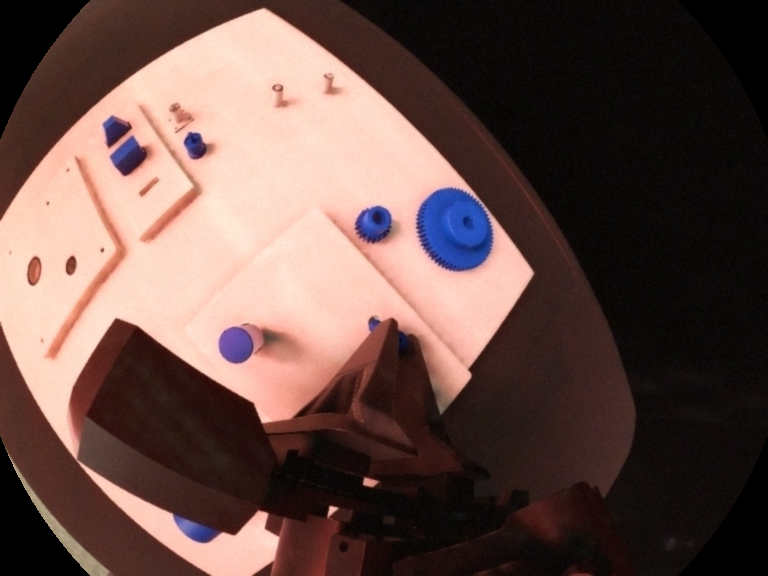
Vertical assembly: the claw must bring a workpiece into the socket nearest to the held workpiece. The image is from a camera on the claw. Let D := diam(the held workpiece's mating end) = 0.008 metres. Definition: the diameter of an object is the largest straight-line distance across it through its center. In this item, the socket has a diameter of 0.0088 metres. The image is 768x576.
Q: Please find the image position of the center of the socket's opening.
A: [375, 323]
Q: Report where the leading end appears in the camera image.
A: [375, 325]
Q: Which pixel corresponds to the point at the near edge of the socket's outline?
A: [368, 322]
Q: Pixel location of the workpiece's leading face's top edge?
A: [376, 319]
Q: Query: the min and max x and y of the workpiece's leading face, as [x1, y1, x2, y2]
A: [368, 319, 381, 332]
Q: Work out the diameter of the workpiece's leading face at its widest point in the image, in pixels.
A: 14
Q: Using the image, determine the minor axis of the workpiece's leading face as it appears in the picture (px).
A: 12
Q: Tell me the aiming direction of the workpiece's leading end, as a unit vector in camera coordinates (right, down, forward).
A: [-0.40, -0.19, 0.90]
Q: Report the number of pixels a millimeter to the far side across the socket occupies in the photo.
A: 1.7
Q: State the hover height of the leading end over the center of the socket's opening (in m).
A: 0.0018
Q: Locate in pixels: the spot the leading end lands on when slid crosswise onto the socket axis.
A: [376, 323]
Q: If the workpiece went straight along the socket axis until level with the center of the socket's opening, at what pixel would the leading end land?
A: [374, 325]
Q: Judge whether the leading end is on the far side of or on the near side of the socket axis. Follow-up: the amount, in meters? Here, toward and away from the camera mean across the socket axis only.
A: 0.0009 m to the near side
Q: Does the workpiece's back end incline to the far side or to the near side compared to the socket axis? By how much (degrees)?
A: Hard to tell from this view: probably between 30 deg to the near side and 29 deg to the far side. A closer look or another angle would help.
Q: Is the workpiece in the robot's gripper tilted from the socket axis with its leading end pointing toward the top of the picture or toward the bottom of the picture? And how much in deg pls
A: Hard to tell from this view: somewhere between 49 deg up and 10 deg down. I'd look again from closer, or from another side.
